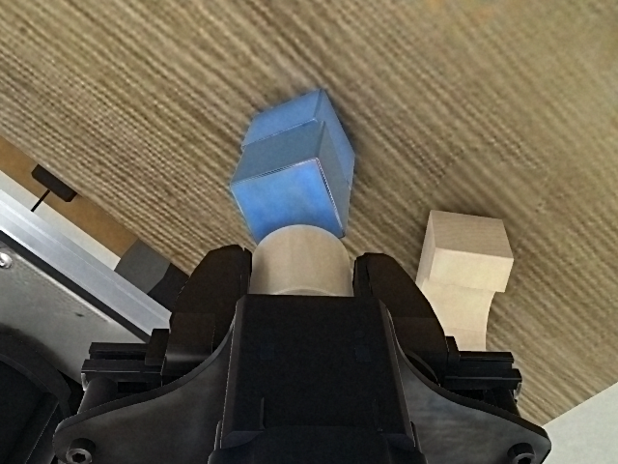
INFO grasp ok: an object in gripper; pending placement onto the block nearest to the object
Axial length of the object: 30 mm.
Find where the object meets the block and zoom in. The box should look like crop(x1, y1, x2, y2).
crop(170, 90, 450, 370)
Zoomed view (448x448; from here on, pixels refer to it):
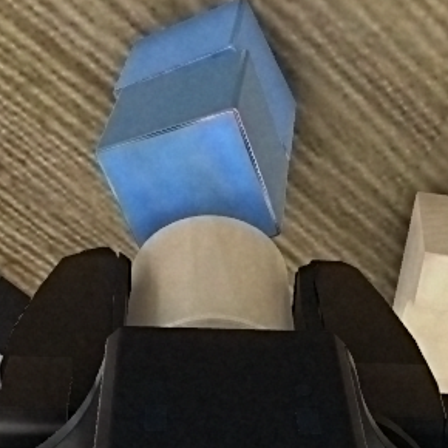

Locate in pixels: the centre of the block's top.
(189, 193)

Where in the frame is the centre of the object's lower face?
(209, 280)

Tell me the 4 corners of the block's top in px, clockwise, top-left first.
(90, 150), (235, 107), (286, 236), (148, 272)

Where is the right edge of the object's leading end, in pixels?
(285, 291)

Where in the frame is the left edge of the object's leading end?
(131, 268)

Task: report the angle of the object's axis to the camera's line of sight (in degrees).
35.8°

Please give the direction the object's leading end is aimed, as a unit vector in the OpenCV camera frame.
[-0.02, -0.55, 0.84]

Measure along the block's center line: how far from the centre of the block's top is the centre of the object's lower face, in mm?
17 mm

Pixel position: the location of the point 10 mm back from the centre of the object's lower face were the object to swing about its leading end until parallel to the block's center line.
(202, 311)

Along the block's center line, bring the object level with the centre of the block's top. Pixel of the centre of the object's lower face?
(218, 233)

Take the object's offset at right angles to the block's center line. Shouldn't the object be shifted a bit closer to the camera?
Yes

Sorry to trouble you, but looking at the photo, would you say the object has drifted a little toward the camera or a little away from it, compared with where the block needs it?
away

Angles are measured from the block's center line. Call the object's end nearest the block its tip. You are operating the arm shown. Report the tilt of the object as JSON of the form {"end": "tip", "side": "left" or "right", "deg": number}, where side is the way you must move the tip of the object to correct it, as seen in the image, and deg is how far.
{"end": "tip", "side": "right", "deg": 7.3}

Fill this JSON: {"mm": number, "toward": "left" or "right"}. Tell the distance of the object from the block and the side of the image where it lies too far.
{"mm": 7, "toward": "right"}

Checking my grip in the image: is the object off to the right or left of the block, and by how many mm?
Right, 7 mm
